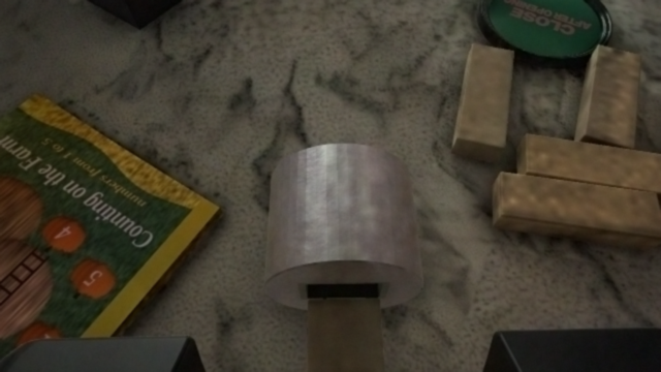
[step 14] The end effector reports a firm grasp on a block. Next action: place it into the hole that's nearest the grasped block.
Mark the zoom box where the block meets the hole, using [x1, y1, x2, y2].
[280, 242, 410, 372]
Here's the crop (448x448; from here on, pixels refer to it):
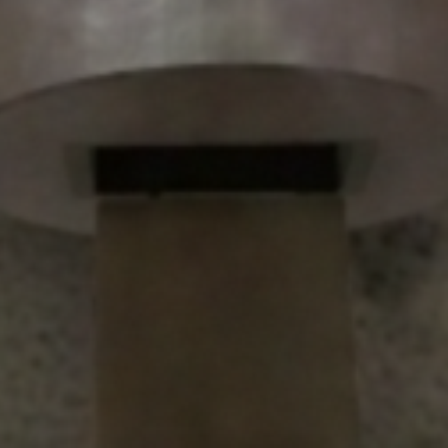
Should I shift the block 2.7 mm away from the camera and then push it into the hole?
No. That move goes the wrong way. Roll the block 2 degrees clockwise, as seen from its rear end. Move the block 2.7 mm toward the camera. Then slide it straight in.
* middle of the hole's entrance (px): (219, 170)
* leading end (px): (221, 214)
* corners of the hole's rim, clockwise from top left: (86, 146), (355, 143), (341, 191), (94, 194)
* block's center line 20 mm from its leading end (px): (226, 415)
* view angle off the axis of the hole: 72 degrees
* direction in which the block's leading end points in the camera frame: [-0.01, -0.85, 0.52]
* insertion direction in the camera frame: [-0.01, -0.86, 0.51]
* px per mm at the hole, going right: 9.5
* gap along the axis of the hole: 3.9 mm
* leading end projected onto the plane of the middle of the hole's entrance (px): (220, 178)
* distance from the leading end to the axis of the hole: 2.7 mm
